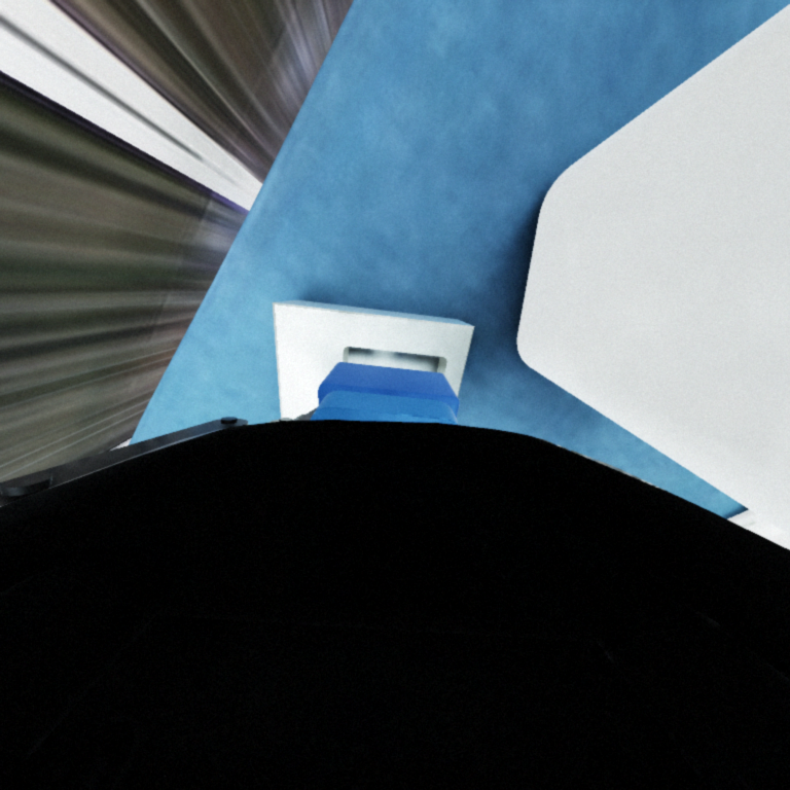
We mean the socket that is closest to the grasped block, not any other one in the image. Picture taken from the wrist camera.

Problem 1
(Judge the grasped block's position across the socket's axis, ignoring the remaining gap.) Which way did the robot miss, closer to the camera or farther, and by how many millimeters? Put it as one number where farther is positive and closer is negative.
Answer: +4.8 mm

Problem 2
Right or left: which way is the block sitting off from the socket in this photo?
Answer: left

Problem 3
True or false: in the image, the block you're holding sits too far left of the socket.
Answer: True

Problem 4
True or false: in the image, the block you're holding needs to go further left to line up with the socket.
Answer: False
